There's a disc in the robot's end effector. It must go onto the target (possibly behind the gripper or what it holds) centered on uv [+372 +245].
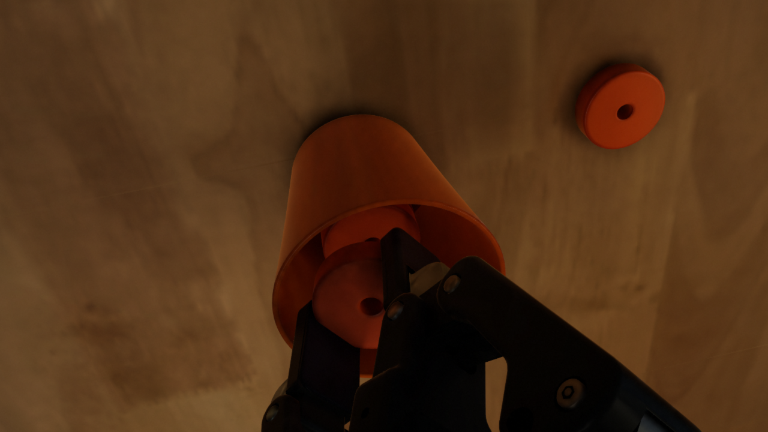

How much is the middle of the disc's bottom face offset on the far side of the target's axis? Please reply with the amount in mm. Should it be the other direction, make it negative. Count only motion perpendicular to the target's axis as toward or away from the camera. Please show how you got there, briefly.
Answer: Leading end at (371, 286), target at (372, 245)
Gap along the axis ≈ 29.6 mm
Pushed straight on, it lands at (358, 232)
Its miss has a component of 15.4 px to the near side
Scale that way ≈ 2.14 px/mm
Offset = 15.4 / 2.14 = 7.2 mm
So: -7.2

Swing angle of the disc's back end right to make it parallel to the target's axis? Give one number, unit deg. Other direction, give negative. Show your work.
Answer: Leading end at (371, 286)
10 mm back along its center line: (370, 306)
If it were straight, that would be at (376, 308)
The difference has a component of 4.6 px left
At about 3.2 px/mm, that's 4.6 / 3.2 = 1.4 mm
Its back end leans asin(1.4 / 10) = 8° that way, so its leading end points right
So: 8

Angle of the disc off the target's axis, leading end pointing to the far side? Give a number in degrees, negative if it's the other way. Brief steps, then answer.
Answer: Leading end at (371, 286)
10 mm back along its center line: (370, 306)
If it were straight, that would be at (376, 308)
The difference has a component of 2.2 px to the near side
At about 2.31 px/mm, that's 2.2 / 2.31 = 1.0 mm
Its back end leans asin(1.0 / 10) = 6° that way, so its leading end points to the far side
So: 6
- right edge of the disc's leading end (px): (427, 278)
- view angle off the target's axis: 39 degrees
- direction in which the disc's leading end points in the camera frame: [-0.01, -0.52, 0.85]
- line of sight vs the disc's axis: 38 degrees
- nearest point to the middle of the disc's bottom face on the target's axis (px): (386, 299)
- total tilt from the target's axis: 10 degrees
